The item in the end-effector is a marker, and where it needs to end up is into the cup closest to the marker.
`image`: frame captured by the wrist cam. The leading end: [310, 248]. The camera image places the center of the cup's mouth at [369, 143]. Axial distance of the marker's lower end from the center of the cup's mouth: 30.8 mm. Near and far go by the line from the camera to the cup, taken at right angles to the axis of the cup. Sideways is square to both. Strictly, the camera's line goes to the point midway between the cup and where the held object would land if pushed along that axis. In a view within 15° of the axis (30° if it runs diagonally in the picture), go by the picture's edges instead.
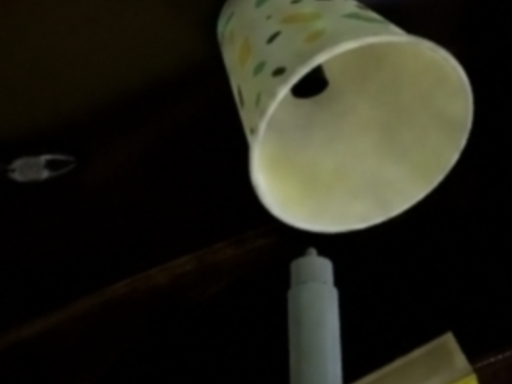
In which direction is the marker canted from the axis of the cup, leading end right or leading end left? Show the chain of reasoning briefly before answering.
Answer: Leading end at [310, 248]
30 mm back along its center line: [313, 332]
If it were straight, that would be at [343, 317]
The difference has a component of 35.1 px left
At about 3.21 px/mm, that's 35.1 / 3.21 = 10.9 mm
Its tail end leans asin(10.9 / 30) = 21° that way, so its leading end points right
Answer: Right

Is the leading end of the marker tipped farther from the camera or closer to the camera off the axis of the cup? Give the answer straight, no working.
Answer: Closer
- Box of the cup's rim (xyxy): [257, 43, 468, 227]
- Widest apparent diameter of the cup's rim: 226 px
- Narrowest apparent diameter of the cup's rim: 164 px
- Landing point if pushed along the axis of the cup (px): [281, 191]
